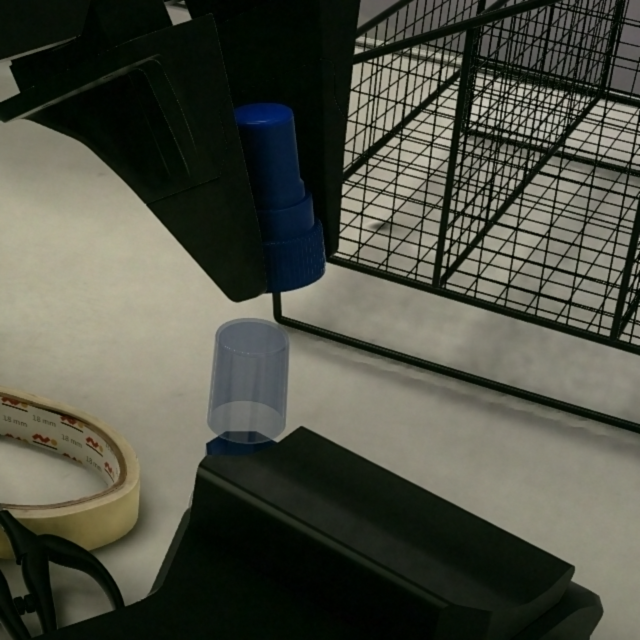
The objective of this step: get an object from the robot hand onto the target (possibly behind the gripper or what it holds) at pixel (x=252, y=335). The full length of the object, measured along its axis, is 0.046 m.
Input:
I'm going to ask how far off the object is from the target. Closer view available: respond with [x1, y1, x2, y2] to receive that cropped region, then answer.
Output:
[110, 70, 450, 410]
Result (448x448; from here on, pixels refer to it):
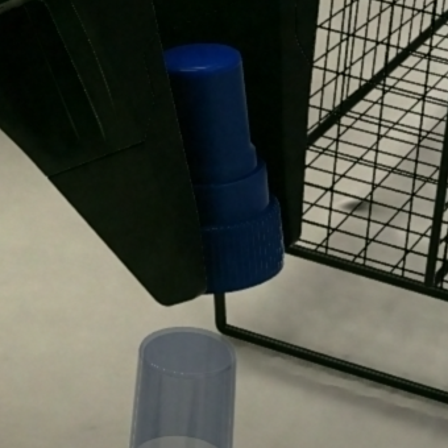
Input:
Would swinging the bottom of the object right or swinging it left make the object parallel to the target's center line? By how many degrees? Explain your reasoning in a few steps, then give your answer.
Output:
Bottom at (215,268)
30 mm back along its center line: (202,128)
If it were straight, that would be at (226,134)
The difference has a component of 23.8 px left
At about 5.08 px/mm, that's 23.8 / 5.08 = 4.7 mm
Its tail end leans asin(4.7 / 30) = 9° that way, so its bottom points right
Final answer: Left, 9°
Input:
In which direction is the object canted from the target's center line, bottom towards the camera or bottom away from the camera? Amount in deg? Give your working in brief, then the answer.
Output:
If it were straight, the object would be seen about 62° from end-on
It's seen about 68° from end-on
Its tail end leans 68 - 62 = 6° away from the camera, so its bottom points towards the camera
Final answer: Towards, 6°
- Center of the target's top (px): (187,349)
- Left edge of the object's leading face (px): (147,273)
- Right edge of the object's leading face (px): (284,264)
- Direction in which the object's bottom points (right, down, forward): [0.07, 0.91, 0.41]
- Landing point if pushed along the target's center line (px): (209,351)
